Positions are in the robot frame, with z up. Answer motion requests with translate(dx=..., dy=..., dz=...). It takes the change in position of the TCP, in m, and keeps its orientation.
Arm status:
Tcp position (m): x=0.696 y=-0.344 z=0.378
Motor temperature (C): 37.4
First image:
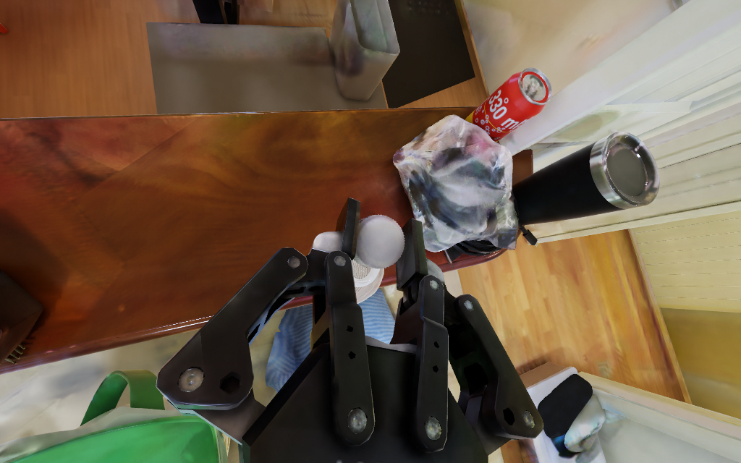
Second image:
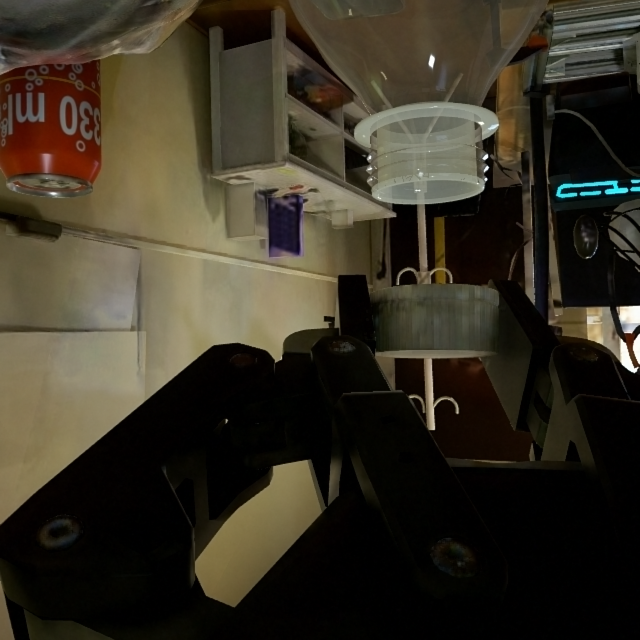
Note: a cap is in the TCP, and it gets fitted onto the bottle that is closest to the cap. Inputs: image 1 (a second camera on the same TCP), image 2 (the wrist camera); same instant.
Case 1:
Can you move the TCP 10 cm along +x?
translate(dx=0.100, dy=0.000, dz=0.000)
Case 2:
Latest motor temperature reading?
37.4 C
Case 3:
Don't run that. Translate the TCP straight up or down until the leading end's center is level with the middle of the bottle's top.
translate(dx=0.000, dy=0.000, dz=-0.022)
